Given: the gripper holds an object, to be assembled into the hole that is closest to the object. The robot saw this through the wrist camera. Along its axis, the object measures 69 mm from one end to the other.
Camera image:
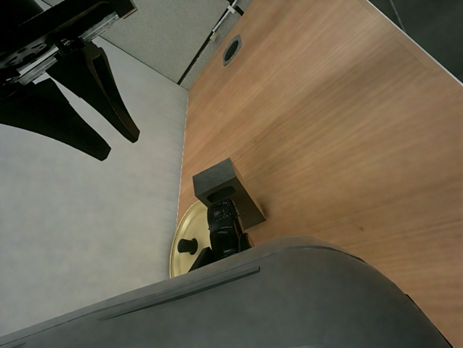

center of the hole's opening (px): (220, 194)
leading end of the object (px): (219, 202)
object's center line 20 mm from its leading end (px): (224, 221)
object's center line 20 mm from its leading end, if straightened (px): (223, 220)
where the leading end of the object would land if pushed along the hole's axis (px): (217, 195)
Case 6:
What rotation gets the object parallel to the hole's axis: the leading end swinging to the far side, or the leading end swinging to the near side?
far side
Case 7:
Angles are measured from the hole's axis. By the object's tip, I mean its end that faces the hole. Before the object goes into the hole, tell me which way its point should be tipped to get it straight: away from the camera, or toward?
Away
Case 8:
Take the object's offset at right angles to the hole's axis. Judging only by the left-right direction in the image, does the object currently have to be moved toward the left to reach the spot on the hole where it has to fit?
No
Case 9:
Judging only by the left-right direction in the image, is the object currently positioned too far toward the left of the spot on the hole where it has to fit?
Yes
